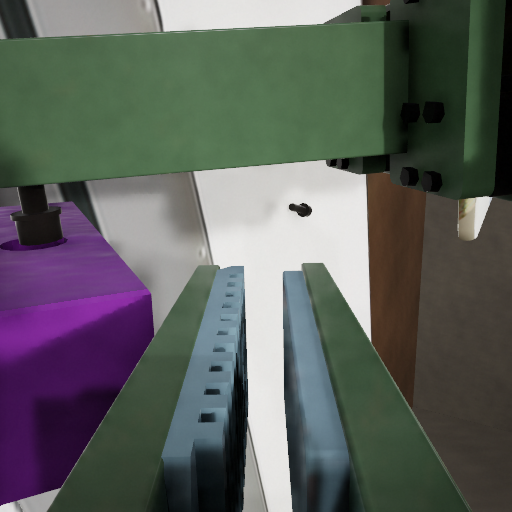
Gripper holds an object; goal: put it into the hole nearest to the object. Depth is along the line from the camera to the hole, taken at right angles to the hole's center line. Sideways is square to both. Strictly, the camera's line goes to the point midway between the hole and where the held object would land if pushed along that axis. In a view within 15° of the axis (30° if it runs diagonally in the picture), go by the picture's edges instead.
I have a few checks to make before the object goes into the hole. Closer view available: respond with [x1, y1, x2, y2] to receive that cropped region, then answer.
[0, 160, 150, 310]
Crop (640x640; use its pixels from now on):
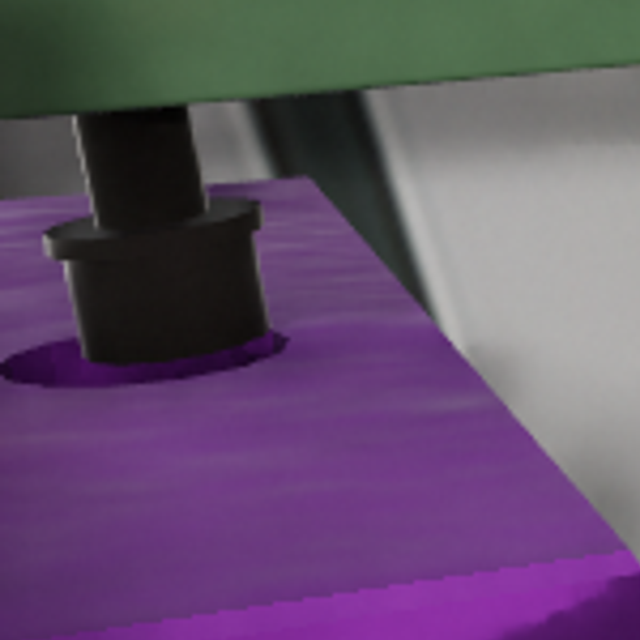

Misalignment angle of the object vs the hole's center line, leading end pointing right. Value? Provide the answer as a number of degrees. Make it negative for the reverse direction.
4

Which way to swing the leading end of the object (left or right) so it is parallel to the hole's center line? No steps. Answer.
left

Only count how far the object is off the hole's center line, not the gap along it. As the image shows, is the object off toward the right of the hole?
Yes

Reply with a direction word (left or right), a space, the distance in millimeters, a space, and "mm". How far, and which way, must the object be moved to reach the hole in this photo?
left 2 mm
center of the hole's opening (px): [145, 354]
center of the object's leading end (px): [179, 341]
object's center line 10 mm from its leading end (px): [135, 133]
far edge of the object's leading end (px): [176, 325]
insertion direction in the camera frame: [0.02, 0.97, 0.25]
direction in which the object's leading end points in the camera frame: [0.09, 0.96, 0.28]

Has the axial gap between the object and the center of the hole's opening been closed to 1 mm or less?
yes
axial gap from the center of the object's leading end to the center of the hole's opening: 1 mm
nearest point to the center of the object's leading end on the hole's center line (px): [144, 343]
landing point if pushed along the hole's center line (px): [180, 352]
